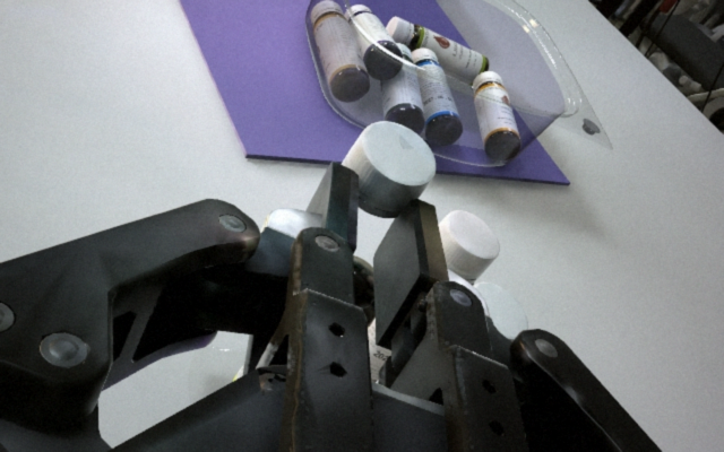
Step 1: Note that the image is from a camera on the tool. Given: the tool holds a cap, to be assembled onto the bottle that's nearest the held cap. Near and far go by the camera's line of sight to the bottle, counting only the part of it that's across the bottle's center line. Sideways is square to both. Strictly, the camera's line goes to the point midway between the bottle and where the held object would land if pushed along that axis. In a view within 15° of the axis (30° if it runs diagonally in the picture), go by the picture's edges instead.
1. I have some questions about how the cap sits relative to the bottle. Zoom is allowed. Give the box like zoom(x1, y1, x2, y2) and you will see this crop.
zoom(210, 130, 460, 380)
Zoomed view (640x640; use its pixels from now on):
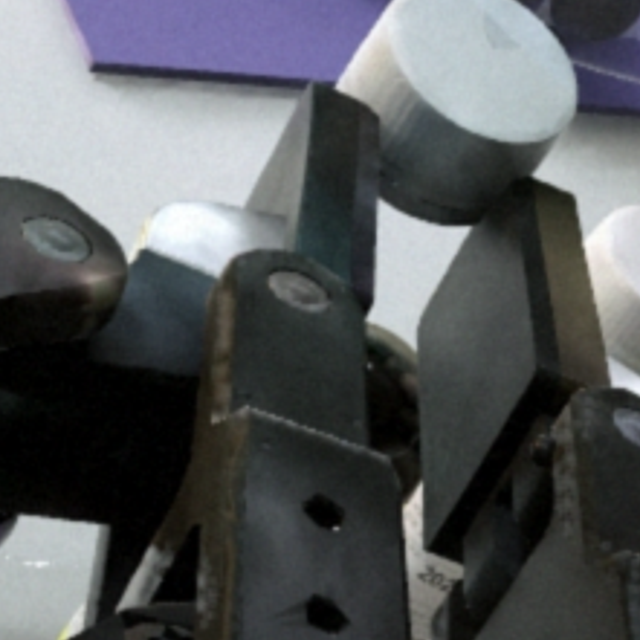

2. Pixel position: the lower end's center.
[424, 141]

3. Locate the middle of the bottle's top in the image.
[374, 375]

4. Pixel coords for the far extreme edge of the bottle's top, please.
[400, 337]

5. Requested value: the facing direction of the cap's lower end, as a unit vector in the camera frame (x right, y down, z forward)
[-0.42, 0.56, 0.72]

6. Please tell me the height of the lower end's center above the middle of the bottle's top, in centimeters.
2.71

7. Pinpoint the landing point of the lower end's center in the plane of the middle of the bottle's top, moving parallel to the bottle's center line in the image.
[306, 307]

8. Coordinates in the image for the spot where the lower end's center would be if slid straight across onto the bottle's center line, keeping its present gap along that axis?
[500, 213]

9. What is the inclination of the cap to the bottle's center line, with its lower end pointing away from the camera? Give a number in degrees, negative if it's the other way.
9.3

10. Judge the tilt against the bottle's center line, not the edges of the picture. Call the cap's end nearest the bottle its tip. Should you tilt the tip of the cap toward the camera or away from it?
toward

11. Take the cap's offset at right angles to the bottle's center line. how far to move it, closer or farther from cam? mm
closer, 2.3 mm

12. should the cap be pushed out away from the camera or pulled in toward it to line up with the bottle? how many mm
pulled in toward the camera, 2.3 mm
